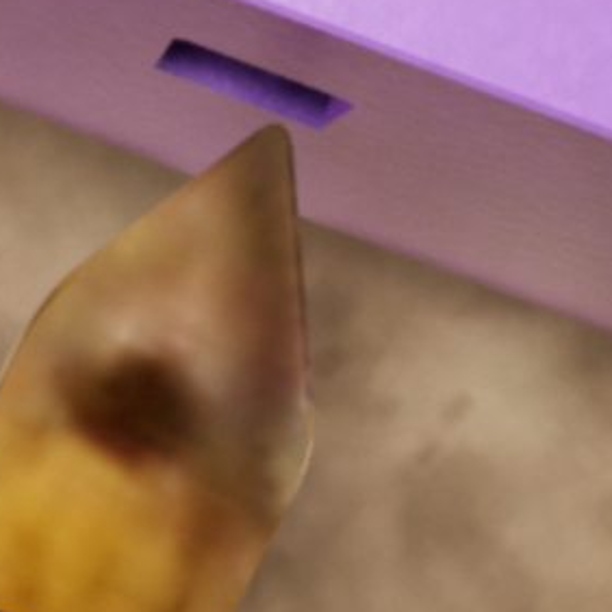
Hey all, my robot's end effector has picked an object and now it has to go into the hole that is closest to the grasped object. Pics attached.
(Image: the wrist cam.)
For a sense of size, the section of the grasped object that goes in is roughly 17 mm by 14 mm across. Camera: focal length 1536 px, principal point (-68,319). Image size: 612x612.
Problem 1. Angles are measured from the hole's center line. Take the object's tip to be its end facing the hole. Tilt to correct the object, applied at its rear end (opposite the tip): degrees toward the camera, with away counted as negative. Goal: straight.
-7°
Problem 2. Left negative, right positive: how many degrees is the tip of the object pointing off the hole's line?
4°
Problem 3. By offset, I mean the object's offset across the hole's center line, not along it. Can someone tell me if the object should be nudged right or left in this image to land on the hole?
It should be nudged left.
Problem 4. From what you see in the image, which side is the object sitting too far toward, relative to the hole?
The right
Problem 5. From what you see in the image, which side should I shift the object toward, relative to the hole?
The left
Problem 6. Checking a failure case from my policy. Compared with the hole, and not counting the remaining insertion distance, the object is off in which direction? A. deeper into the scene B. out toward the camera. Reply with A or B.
B
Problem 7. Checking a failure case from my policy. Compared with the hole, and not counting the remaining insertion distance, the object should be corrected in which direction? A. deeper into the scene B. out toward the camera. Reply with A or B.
A
